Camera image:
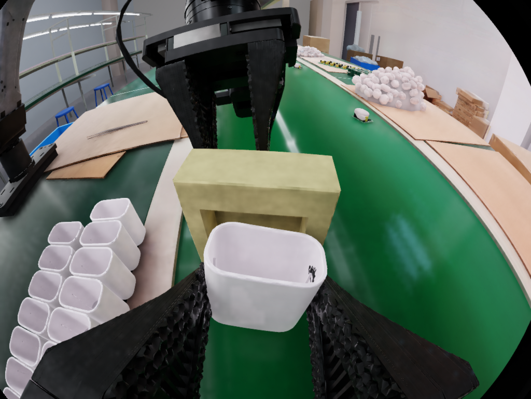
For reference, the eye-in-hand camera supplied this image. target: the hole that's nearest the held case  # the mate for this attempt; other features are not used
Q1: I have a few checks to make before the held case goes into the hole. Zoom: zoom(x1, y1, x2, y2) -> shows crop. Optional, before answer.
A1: zoom(150, 130, 400, 380)
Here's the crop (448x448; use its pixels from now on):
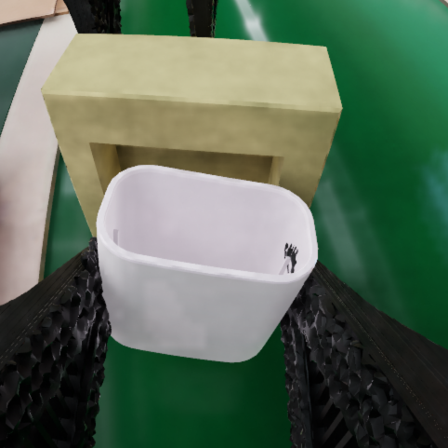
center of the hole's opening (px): (186, 205)
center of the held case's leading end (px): (201, 233)
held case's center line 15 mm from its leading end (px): (196, 280)
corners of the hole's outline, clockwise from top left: (88, 142), (284, 156), (262, 250), (117, 237)
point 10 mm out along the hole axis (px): (182, 236)
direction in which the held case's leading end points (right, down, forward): [0.07, -0.56, 0.83]
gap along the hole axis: 7.9 mm
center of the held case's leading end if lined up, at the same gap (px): (183, 229)
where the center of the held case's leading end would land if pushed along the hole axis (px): (204, 209)
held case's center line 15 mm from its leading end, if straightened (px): (195, 285)

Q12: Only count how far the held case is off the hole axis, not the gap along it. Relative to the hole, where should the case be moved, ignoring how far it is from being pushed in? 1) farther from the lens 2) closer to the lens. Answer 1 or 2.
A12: 2

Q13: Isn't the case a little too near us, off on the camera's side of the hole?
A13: No

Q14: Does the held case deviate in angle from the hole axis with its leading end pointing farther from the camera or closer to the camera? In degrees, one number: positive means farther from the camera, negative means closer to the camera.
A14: 9

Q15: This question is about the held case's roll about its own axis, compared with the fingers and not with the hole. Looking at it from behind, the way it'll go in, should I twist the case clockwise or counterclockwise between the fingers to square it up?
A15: counterclockwise

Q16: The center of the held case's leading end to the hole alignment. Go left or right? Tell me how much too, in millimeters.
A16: 4.9 mm left

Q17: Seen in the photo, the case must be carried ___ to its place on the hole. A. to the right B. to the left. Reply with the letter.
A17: B

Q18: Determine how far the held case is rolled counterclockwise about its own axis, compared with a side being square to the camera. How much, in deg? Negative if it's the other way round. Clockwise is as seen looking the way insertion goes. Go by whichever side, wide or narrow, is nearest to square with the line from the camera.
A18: -5

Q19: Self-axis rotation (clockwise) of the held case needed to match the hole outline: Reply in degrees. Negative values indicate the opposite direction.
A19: -8
